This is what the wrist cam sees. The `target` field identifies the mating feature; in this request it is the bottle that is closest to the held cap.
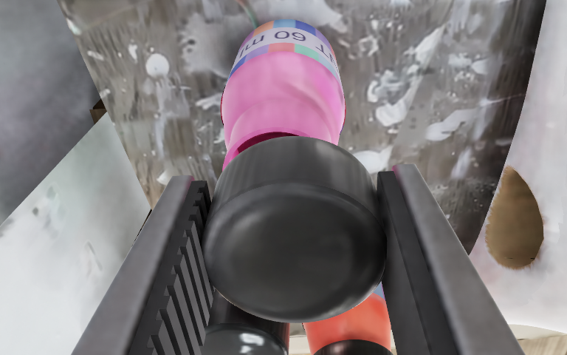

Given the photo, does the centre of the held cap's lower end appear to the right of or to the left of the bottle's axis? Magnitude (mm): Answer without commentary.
Right, 4 mm
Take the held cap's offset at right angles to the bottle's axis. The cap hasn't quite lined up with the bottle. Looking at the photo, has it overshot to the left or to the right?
It has overshot to the right.
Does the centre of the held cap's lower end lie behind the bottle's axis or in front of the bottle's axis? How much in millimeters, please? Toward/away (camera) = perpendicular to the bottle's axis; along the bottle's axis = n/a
In front, 2 mm
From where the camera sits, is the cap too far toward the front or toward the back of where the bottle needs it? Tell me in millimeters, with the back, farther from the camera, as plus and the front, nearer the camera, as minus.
-2 mm
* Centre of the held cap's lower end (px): [295, 207]
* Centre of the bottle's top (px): [278, 177]
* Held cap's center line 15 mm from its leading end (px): [294, 255]
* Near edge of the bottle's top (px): [279, 126]
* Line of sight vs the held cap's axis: 37°
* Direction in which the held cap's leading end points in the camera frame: [0.03, -0.54, 0.84]
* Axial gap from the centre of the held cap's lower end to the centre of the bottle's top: 14 mm
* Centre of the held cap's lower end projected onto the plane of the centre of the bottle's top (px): [295, 172]
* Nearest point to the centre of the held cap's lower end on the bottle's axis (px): [275, 213]
